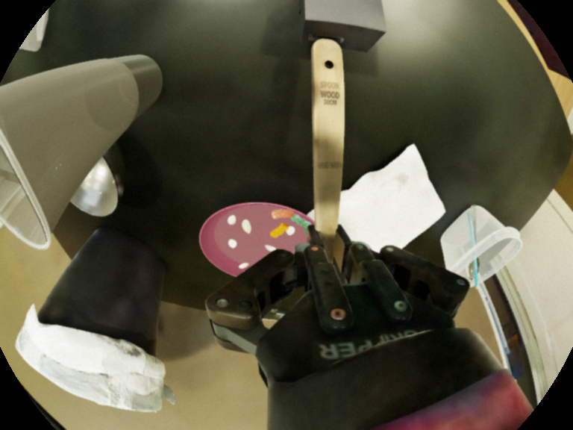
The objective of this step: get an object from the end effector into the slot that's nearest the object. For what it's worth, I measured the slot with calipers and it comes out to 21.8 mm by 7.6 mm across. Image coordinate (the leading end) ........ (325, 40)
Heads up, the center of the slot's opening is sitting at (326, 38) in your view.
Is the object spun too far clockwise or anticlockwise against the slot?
clockwise
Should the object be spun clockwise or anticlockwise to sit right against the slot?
anticlockwise
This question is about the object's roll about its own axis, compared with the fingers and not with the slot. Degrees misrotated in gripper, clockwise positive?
+8°
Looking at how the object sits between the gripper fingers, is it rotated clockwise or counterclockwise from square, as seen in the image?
Clockwise
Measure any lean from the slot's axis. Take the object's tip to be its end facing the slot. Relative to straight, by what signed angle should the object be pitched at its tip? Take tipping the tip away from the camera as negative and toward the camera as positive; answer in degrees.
-4°
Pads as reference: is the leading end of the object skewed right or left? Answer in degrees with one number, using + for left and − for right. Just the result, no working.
1
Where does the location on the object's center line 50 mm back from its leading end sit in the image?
(328, 107)
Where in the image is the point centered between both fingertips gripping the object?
(323, 235)
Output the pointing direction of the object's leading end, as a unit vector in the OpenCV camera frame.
[-0.02, -0.94, -0.34]
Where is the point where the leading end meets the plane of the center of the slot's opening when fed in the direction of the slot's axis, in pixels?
(325, 38)
